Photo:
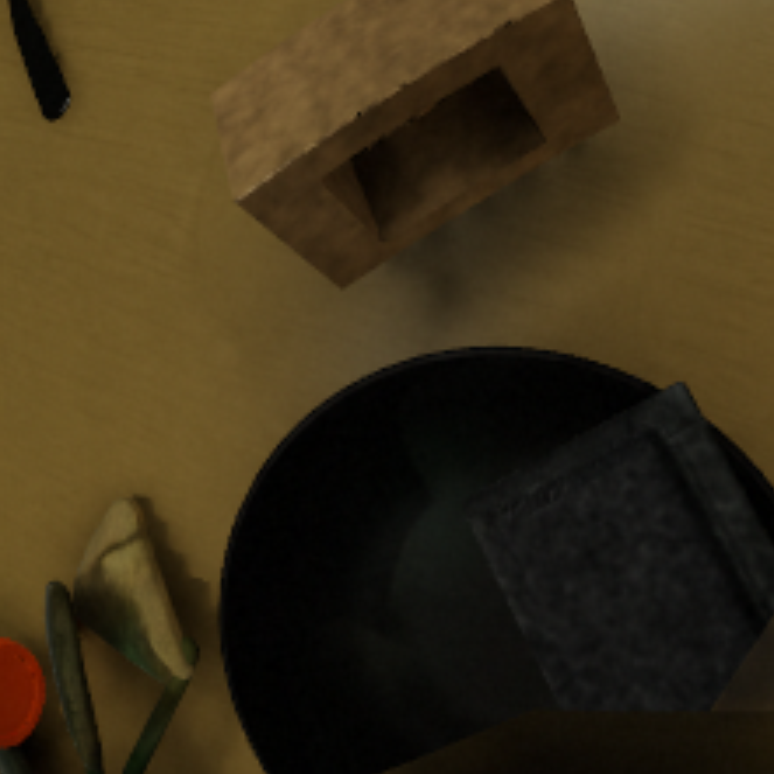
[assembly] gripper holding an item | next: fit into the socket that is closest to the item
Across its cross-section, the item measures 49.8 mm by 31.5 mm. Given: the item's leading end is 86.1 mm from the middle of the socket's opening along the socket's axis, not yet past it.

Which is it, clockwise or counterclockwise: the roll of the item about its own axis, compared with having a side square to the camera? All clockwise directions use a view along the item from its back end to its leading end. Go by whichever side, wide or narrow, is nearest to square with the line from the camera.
Counterclockwise
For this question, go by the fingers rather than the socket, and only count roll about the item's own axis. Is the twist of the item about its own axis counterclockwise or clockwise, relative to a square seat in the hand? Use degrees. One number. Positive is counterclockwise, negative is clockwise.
-1
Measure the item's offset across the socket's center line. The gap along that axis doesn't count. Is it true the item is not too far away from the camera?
No
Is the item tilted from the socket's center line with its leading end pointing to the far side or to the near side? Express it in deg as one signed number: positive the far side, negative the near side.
-7
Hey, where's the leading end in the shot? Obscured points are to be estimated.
(583, 451)
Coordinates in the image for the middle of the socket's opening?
(437, 158)
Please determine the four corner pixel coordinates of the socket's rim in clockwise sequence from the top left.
(317, 179), (503, 62), (547, 142), (383, 243)
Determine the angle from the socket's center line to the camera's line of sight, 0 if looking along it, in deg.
46 degrees
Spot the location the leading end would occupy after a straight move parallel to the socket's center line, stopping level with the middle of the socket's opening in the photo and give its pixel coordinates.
(442, 173)
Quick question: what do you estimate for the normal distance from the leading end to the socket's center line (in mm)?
6.0 mm
